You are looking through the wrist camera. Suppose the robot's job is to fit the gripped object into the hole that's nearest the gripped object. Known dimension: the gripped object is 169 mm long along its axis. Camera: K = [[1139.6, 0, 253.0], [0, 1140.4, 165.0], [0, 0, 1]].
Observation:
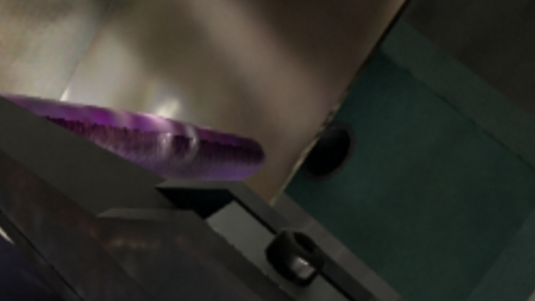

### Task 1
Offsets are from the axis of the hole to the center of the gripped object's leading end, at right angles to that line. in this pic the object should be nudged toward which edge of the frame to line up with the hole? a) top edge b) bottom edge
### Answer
a

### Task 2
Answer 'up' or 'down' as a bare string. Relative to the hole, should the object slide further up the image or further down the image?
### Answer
up

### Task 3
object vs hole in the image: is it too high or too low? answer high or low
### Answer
low

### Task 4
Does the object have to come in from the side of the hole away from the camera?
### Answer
Yes

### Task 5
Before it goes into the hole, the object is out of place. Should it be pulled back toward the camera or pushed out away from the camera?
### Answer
Pulled back

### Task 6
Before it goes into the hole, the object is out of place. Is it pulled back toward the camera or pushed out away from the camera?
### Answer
Pushed out

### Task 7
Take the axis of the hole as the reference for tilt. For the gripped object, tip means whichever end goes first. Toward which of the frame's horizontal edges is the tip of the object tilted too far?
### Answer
Toward the bottom edge

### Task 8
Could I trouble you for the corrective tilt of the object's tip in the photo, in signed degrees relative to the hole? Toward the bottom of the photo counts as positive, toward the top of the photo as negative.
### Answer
-3°

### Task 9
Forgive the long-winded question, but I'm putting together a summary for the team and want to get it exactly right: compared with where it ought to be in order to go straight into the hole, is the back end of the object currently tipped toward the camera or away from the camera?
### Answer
Toward

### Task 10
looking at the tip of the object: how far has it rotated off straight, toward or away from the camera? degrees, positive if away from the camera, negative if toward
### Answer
+5°
